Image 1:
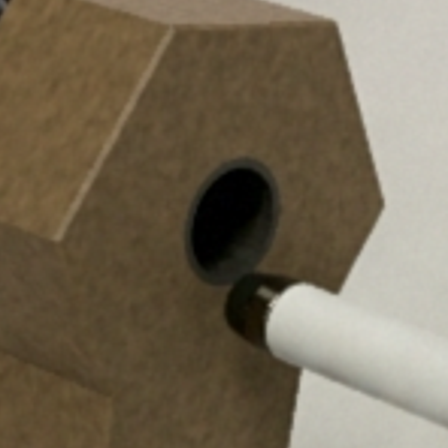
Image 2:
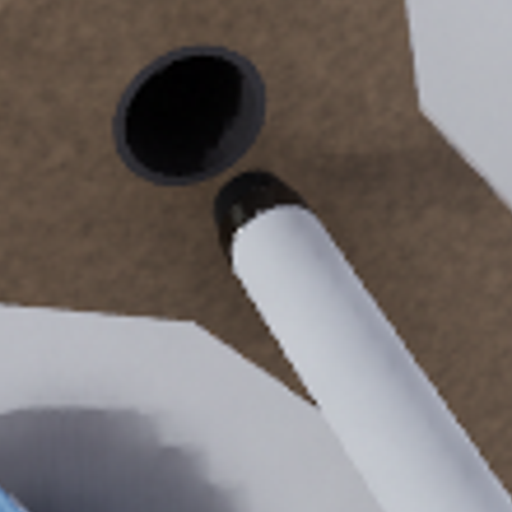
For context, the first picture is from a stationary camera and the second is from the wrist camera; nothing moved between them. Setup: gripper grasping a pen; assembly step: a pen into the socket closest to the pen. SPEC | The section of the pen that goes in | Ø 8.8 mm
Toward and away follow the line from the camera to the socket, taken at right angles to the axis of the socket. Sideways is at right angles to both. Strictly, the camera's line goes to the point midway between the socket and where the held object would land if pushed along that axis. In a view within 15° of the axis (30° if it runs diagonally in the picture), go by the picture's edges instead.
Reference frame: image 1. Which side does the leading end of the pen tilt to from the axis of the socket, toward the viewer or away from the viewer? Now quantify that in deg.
Away, 1 degree
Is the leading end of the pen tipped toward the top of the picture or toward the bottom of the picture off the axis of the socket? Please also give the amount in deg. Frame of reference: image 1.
Up, 1 degree
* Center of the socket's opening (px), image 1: (233, 222)
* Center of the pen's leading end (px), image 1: (236, 297)
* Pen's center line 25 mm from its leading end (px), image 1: (403, 366)
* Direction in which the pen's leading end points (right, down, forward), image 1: [-0.76, -0.27, 0.60]
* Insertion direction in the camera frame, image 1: [-0.77, -0.25, 0.59]
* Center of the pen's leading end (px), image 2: (241, 191)
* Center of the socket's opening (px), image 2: (190, 116)
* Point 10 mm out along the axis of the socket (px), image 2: (228, 173)
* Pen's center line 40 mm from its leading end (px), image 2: (423, 470)
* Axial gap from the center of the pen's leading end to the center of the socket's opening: 3.4 mm
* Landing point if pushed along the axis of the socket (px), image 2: (229, 172)
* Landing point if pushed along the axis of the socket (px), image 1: (214, 289)
